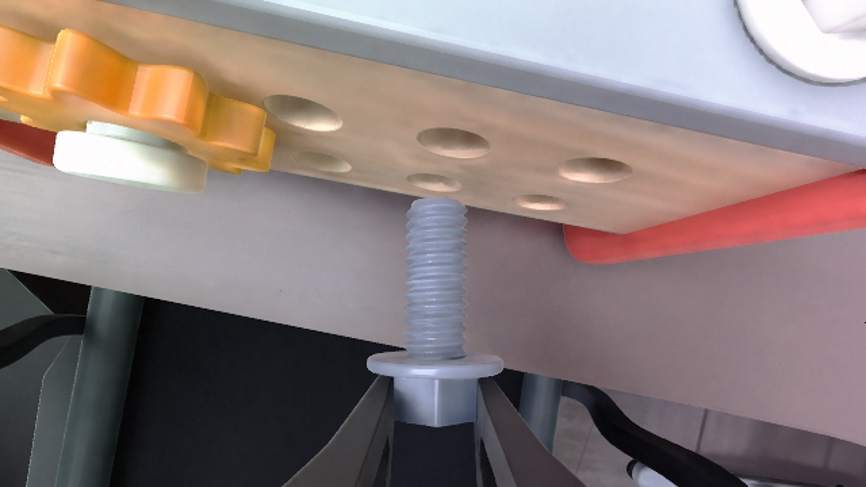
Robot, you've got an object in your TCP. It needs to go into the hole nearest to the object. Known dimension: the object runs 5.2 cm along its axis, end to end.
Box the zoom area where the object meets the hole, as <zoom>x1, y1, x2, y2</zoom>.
<zoom>220, 57, 650, 487</zoom>
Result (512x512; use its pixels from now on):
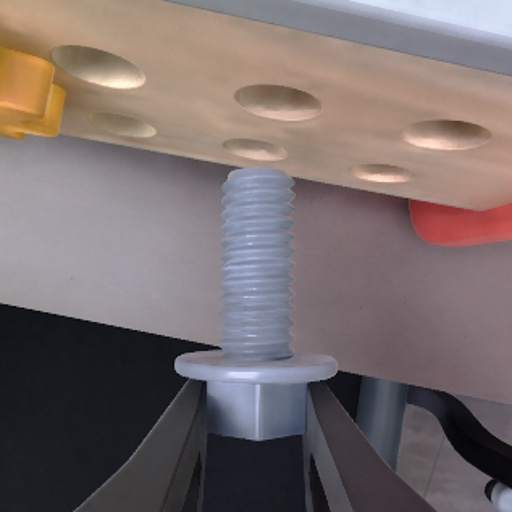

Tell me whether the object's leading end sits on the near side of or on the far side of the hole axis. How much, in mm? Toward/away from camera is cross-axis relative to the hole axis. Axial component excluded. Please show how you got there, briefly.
Leading end at (260, 174), hole at (277, 103)
Gap along the axis ≈ 11.9 mm
Pushed straight in, it lands at (268, 123)
Its miss has a component of 20.9 px to the far side
Scale that way ≈ 1.76 px/mm
Offset = 20.9 / 1.76 = 11.9 mm
Final answer: Far side, 11.9 mm

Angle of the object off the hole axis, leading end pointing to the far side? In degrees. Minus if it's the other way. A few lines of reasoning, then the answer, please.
If it were straight, the object would be seen about 76° from end-on
It's seen about 76° from end-on
Its rear end leans 76 - 76 = 0°
Final answer: 0

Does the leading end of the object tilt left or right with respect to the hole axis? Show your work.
Leading end at (260, 174)
50 mm back along its center line: (257, 415)
If it were straight, that would be at (223, 412)
The difference has a component of 34.8 px right
At about 4.96 px/mm, that's 34.8 / 4.96 = 7.0 mm
Its rear end leans asin(7.0 / 50) = 8° that way, so its leading end points left
Final answer: Left
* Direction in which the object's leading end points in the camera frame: [0.01, -0.99, 0.16]
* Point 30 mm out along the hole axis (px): (254, 252)
